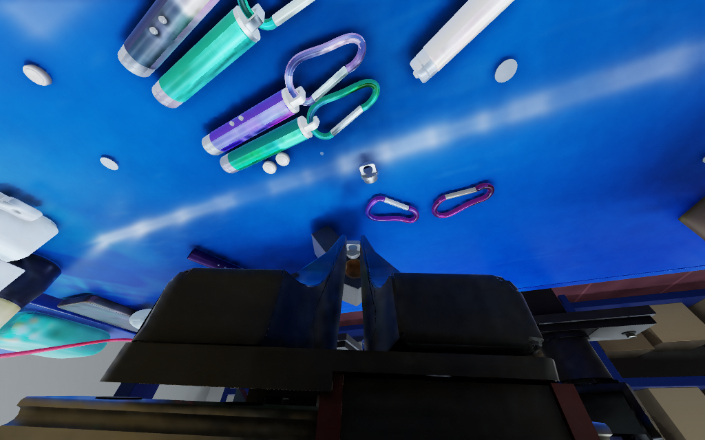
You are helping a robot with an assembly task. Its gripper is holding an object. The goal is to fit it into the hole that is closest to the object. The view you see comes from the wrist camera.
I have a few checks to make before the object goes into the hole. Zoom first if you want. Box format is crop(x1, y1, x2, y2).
crop(280, 220, 380, 320)
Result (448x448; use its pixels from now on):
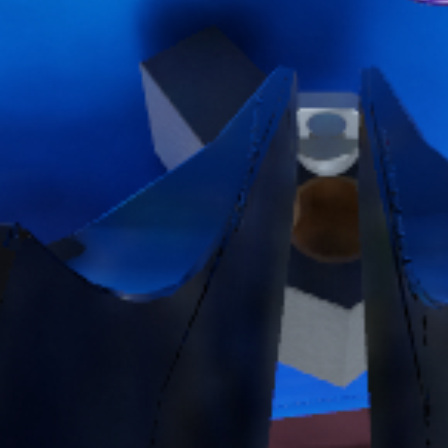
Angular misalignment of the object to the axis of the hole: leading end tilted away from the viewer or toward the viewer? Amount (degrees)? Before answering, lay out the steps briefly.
Leading end at (327, 151)
10 mm back along its center line: (326, 114)
If it were straight, that would be at (329, 115)
The difference has a component of 0.9 px away from the viewer
At about 5.06 px/mm, that's 0.9 / 5.06 = 0.2 mm
Its tail end leans asin(0.2 / 10) = 1° that way, so its leading end points toward the viewer
=> 1° toward
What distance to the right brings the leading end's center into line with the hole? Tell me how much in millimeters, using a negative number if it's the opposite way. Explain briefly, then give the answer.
Leading end at (327, 151), hole at (334, 217)
Gap along the axis ≈ 13.4 mm
Pushed straight in, it lands at (325, 196)
Its miss has a component of 10.1 px to the left
Scale that way ≈ 5.74 px/mm
Offset = 10.1 / 5.74 = 1.8 mm
=> 1.8
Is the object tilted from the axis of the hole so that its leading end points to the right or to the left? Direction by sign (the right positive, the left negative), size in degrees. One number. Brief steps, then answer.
Leading end at (327, 151)
10 mm back along its center line: (326, 114)
If it were straight, that would be at (329, 115)
The difference has a component of 2.3 px to the left
At about 6.32 px/mm, that's 2.3 / 6.32 = 0.4 mm
Its tail end leans asin(0.4 / 10) = 2° that way, so its leading end points to the right
=> 2
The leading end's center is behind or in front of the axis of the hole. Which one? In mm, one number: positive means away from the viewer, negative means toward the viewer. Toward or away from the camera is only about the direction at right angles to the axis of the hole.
4.1
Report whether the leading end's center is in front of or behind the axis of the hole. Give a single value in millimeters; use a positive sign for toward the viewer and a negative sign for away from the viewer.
-4.1
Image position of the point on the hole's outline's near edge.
(332, 257)
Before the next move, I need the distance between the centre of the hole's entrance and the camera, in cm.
17.1 cm
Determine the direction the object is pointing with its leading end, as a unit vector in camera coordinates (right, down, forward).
[0.01, 0.71, 0.71]
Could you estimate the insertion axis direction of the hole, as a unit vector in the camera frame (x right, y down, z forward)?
[-0.02, 0.70, 0.72]
